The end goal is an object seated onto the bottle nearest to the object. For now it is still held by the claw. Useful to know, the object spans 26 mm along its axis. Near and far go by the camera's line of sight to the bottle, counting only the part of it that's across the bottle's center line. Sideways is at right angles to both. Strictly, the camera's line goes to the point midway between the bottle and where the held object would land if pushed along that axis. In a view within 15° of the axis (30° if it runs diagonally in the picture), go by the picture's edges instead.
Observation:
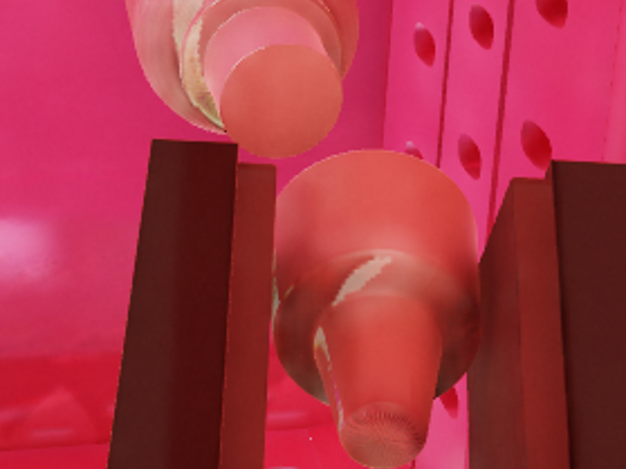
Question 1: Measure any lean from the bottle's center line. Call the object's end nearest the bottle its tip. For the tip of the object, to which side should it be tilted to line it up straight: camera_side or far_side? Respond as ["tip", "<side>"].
["tip", "far_side"]

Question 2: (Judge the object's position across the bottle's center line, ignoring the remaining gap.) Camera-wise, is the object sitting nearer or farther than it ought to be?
farther

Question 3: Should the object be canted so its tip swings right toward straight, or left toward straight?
Left

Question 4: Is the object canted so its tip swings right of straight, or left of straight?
Right

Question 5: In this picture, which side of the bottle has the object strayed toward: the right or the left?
It has strayed toward the right.

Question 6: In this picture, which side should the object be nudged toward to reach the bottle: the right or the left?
It should be nudged toward the left.
